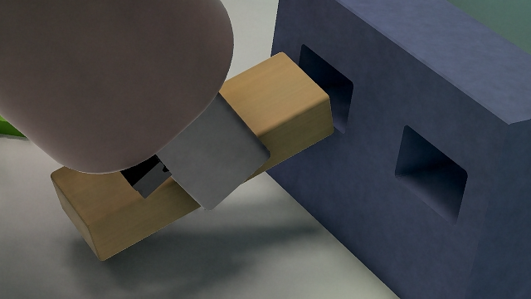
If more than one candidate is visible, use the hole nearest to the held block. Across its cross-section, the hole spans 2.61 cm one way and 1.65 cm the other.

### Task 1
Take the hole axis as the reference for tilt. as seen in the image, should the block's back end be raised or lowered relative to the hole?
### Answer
it should be raised.
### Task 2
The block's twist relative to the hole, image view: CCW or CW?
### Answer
CW
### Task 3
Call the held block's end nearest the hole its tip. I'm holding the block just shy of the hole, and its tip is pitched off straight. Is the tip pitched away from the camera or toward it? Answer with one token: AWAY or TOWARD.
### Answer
TOWARD
